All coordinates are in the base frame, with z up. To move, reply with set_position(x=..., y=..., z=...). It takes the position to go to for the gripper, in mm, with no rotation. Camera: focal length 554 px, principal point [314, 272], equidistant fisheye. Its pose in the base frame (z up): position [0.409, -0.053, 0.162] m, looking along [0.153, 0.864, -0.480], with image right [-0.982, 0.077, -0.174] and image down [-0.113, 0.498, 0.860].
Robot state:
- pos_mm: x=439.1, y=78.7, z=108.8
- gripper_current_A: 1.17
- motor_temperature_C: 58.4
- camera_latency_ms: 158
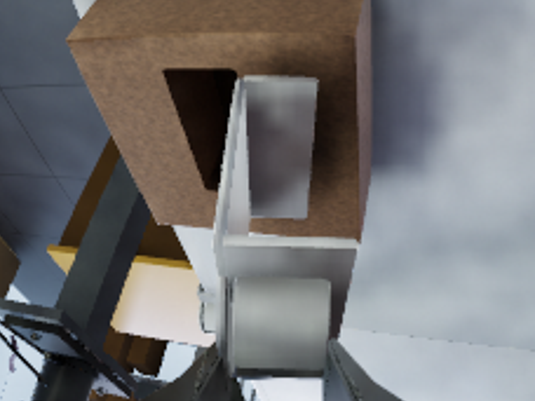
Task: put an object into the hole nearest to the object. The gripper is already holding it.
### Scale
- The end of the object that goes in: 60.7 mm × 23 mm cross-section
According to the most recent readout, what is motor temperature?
58.4 C
